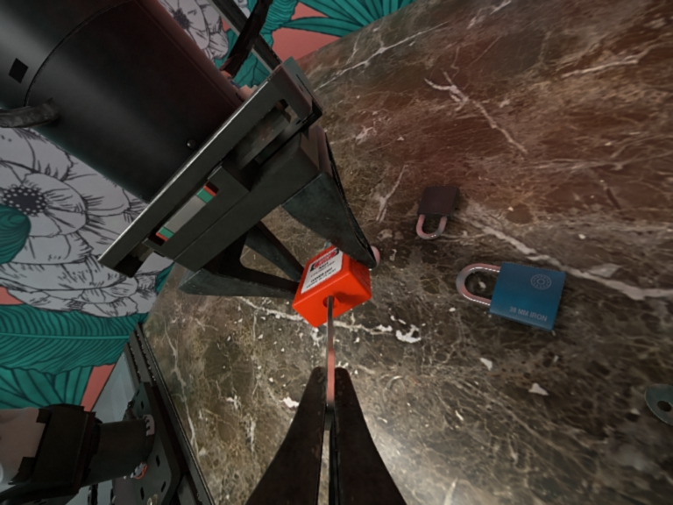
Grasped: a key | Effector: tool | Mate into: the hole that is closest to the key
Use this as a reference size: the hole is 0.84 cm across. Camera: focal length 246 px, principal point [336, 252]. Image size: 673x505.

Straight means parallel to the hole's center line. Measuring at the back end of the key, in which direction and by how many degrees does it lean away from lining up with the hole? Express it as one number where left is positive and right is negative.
-5°
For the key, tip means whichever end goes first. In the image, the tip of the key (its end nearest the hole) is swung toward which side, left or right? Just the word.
left
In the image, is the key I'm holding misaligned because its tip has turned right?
No
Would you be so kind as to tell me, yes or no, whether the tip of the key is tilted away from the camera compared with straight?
No
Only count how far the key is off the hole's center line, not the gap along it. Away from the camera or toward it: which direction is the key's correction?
Away from the camera.
